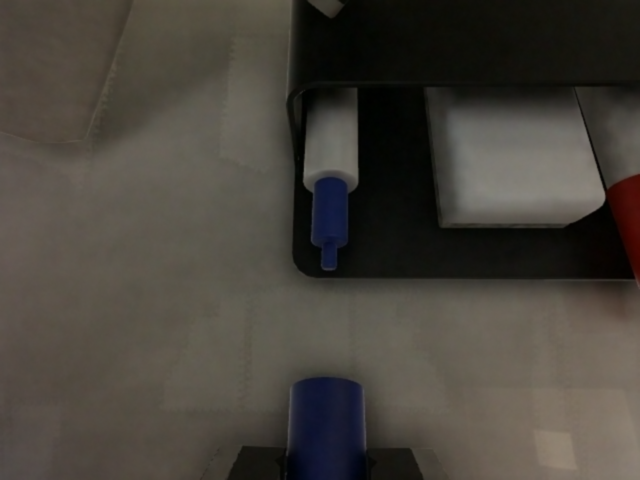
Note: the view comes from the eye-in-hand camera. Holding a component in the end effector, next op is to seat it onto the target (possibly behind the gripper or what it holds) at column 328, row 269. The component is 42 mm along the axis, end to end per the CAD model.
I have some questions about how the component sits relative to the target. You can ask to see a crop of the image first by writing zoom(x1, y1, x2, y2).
zoom(160, 150, 490, 480)
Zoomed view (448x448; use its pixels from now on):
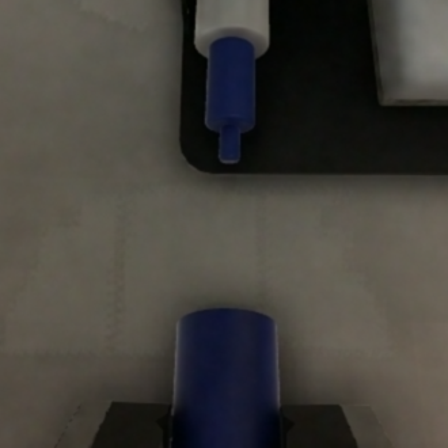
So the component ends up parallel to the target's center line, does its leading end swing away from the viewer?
No
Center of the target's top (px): (229, 161)
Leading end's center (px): (226, 326)
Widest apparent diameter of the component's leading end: 99 px
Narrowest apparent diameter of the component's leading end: 33 px
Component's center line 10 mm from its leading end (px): (226, 385)
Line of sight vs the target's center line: 75°
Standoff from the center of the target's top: 32.4 mm
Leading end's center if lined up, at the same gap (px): (228, 326)
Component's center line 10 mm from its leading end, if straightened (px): (226, 385)
